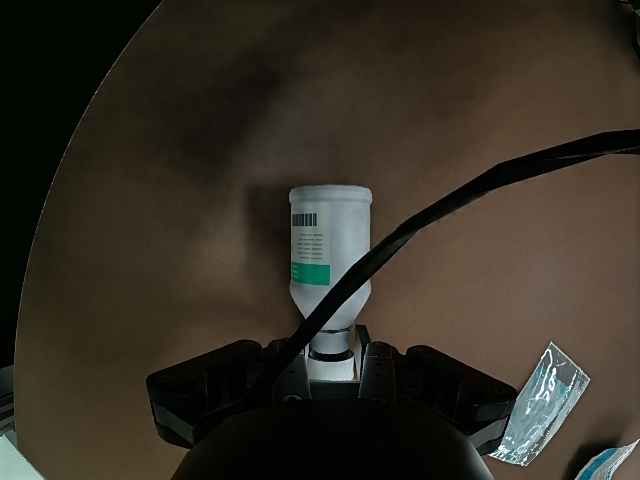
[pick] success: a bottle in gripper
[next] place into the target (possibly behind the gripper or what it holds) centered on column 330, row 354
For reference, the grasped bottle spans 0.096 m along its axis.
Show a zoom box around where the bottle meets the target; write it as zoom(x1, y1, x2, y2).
zoom(210, 200, 440, 430)
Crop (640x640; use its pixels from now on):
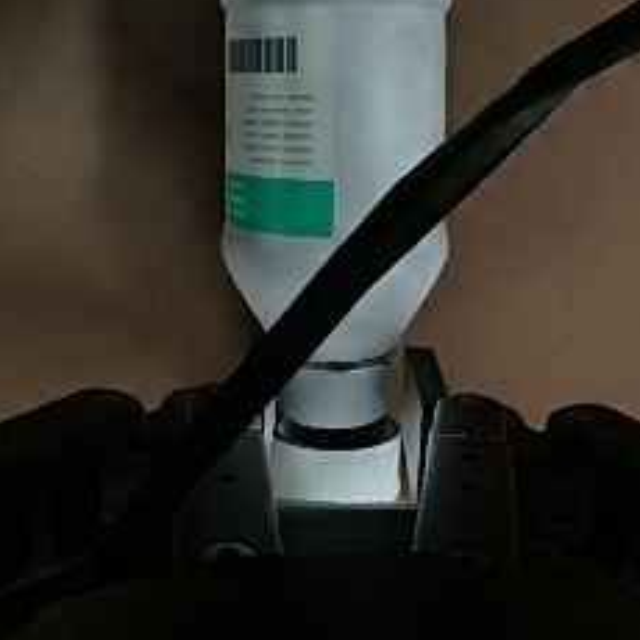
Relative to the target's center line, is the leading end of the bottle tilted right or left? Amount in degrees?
Left, 0.2 degrees
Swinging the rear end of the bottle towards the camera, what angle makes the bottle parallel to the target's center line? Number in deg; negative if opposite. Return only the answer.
-4.7
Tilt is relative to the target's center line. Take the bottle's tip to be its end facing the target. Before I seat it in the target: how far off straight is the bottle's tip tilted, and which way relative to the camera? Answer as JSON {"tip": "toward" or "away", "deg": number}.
{"tip": "away", "deg": 4.7}
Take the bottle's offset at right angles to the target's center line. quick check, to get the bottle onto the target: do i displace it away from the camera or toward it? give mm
away from the camera, 3 mm
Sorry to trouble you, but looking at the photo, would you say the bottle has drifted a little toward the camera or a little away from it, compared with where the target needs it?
toward
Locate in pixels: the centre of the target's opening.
[335, 428]
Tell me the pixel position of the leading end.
[333, 409]
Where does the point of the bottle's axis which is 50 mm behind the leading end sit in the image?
[334, 188]
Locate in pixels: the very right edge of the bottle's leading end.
[386, 409]
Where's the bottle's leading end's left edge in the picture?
[280, 408]
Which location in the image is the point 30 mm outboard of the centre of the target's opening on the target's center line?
[336, 301]
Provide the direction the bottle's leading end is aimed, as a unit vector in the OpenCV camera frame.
[0.00, 1.00, 0.04]
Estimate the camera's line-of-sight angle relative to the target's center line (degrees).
70.9 degrees
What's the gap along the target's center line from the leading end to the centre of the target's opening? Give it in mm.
6 mm
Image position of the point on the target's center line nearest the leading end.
[335, 405]
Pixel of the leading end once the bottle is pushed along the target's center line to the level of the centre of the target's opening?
[333, 433]
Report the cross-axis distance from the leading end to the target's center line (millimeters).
3 mm
